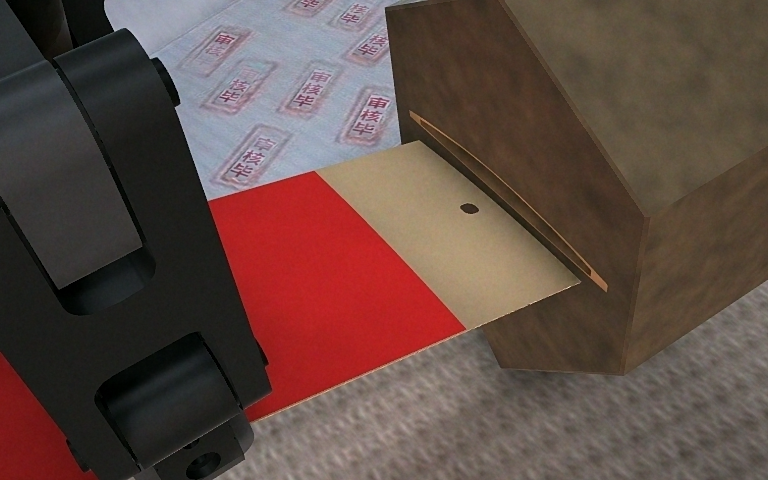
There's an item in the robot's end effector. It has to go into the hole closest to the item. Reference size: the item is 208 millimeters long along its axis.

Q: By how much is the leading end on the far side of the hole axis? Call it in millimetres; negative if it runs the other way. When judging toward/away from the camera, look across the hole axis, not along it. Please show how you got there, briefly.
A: Leading end at [494, 203], hole at [497, 185]
Gap along the axis ≈ 1.6 mm
Pushed straight in, it lands at [498, 200]
Its miss has a component of 6.2 px further from the camera
Scale that way ≈ 1.59 px/mm
Offset = 6.2 / 1.59 = 3.9 mm
Answer: 3.9
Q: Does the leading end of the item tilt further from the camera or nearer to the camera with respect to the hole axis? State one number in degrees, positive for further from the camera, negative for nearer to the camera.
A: 12
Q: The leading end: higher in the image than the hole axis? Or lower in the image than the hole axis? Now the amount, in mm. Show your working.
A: Leading end at [494, 203], hole at [497, 185]
Gap along the axis ≈ 1.6 mm
Pushed straight in, it lands at [498, 200]
Its miss has a component of 14.2 px toward the bottom of the picture
Scale that way ≈ 3.7 px/mm
Offset = 14.2 / 3.7 = 3.8 mm
Answer: lower, 3.8 mm
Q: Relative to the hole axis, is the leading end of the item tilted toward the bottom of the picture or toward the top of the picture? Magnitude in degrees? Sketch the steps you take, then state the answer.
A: Leading end at [494, 203]
50 mm back along its center line: [336, 258]
If it were straight, that would be at [337, 290]
The difference has a component of 28.3 px toward the top of the picture
At about 4.0 px/mm, that's 28.3 / 4.0 = 7.1 mm
Its tail end leans asin(7.1 / 50) = 8° that way, so its leading end points toward the bottom of the picture
Answer: down, 8 degrees
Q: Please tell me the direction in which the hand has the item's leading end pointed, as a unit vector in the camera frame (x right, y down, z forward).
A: [0.83, -0.29, 0.47]
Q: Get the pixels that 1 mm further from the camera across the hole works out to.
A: 1.6
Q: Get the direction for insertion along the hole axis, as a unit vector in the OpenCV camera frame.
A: [0.84, -0.46, 0.30]
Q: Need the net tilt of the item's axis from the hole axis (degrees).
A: 14 degrees
